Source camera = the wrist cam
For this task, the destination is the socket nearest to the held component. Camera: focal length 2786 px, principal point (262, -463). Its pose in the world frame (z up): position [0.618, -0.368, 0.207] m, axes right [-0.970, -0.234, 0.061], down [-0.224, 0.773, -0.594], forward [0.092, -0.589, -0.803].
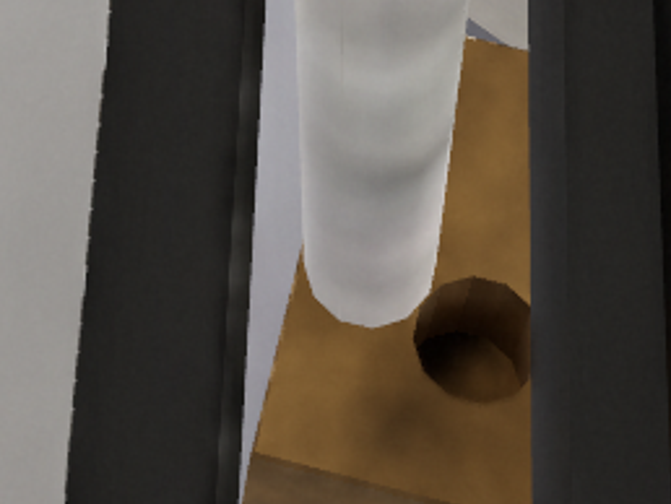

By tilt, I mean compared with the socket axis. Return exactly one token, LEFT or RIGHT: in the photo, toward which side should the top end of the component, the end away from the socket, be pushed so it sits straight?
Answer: RIGHT

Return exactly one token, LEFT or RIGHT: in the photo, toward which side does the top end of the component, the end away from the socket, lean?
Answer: LEFT

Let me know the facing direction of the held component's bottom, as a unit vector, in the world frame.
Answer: [-0.05, -0.15, -0.99]

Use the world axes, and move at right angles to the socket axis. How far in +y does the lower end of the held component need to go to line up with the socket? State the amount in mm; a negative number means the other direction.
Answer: -4

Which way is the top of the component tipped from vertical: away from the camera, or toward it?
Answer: toward

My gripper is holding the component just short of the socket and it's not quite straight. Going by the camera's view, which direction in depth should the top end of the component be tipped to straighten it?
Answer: Away from the camera

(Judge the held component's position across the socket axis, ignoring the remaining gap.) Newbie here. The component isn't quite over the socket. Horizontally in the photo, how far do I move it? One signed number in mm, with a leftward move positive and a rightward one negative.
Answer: -8 mm

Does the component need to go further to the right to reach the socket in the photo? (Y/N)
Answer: Y

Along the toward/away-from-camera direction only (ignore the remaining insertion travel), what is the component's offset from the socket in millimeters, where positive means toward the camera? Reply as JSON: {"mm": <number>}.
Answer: {"mm": 4}

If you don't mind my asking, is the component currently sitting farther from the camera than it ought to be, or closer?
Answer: closer

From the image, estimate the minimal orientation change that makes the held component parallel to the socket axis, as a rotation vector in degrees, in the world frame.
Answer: [8, -3, 0]

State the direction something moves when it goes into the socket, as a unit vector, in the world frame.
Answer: [0.00, 0.00, -1.00]
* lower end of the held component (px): (369, 267)
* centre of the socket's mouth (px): (478, 339)
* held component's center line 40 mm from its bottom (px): (379, 56)
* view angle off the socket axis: 22°
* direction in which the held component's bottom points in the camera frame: [0.02, 0.48, 0.87]
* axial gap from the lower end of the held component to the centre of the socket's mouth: 16 mm
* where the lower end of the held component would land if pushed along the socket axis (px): (346, 363)
